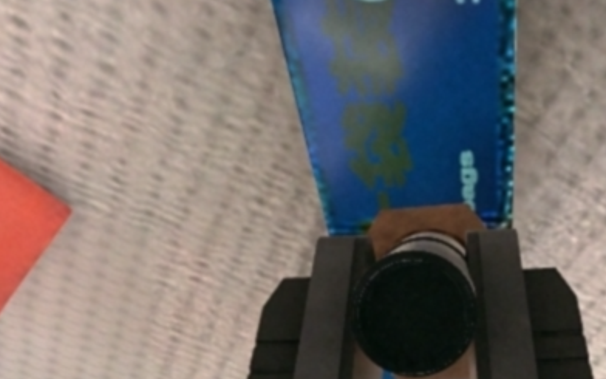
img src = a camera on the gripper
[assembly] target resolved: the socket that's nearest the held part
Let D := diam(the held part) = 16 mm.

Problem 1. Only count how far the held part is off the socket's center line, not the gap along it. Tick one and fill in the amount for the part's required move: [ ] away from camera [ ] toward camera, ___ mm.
Away from camera, 2.1 mm

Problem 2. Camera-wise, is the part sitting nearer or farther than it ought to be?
nearer

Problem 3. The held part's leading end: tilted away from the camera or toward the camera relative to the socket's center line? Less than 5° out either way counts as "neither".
away

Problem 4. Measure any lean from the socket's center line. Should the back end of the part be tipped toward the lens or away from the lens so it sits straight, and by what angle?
Away from the lens, 25.7°
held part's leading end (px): (429, 277)
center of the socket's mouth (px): (428, 277)
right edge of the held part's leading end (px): (474, 272)
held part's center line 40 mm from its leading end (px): (415, 310)
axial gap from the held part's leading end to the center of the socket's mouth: 5.0 mm
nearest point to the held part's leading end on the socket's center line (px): (427, 267)
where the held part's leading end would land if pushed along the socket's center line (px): (430, 287)
